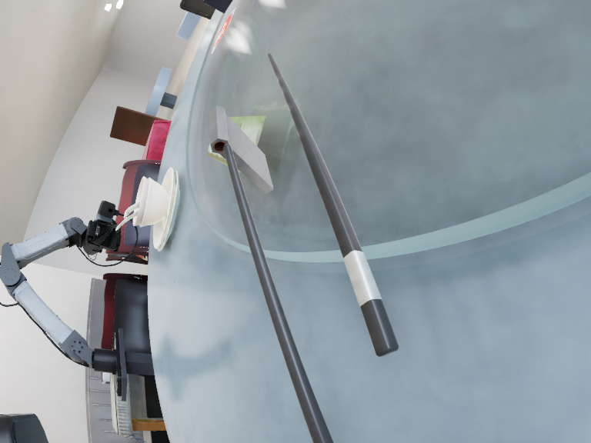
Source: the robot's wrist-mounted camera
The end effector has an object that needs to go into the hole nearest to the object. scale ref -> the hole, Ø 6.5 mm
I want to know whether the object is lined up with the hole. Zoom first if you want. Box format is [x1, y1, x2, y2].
[170, 110, 270, 210]
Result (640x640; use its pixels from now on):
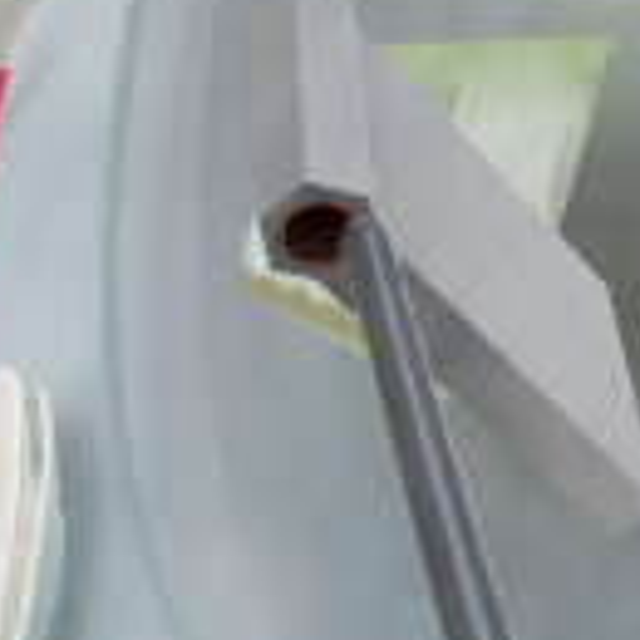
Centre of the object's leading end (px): (361, 228)
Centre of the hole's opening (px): (319, 234)
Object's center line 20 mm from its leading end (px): (408, 399)
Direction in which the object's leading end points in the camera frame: [-0.32, -0.84, 0.44]
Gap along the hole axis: 1 mm
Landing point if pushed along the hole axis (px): (360, 220)
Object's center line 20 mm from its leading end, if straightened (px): (378, 375)
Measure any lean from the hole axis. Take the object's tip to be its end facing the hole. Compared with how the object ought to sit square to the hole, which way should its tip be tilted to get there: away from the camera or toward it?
Away from the camera
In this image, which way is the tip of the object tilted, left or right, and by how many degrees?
Left, 7 degrees
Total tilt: 12°
